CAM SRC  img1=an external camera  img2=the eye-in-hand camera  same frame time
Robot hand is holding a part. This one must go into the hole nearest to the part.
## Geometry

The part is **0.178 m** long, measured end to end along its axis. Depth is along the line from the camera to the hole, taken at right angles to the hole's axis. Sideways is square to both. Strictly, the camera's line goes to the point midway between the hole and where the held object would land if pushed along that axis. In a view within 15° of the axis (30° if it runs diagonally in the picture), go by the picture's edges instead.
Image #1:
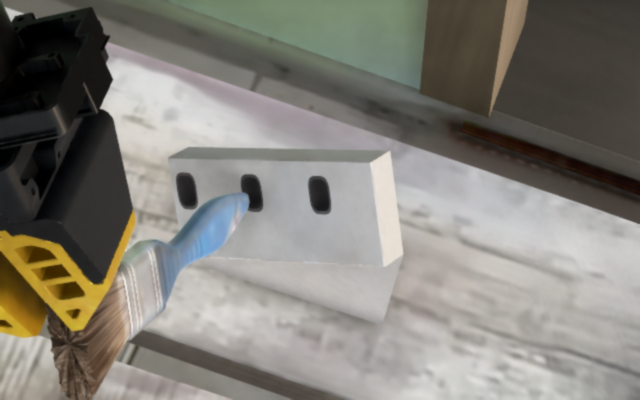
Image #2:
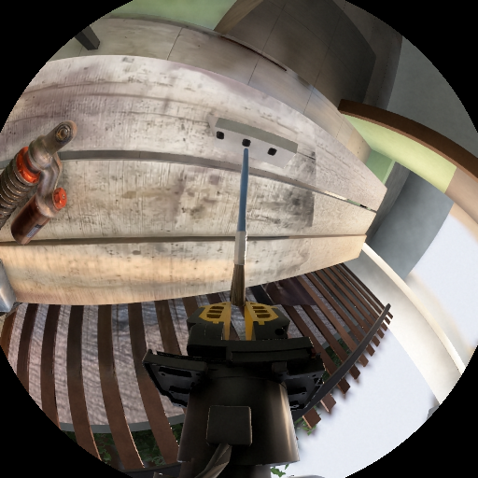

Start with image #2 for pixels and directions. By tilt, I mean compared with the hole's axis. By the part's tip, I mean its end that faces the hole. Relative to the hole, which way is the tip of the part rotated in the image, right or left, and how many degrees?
Left, 12.2 degrees

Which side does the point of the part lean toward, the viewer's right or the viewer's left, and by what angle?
The viewer's left, 12.2°

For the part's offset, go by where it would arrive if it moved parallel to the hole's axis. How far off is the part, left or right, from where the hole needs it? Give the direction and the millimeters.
1.9 mm right

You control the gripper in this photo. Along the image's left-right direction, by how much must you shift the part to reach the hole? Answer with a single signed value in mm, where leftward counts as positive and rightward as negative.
+1.9 mm

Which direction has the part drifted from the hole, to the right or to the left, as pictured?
It has drifted to the right.
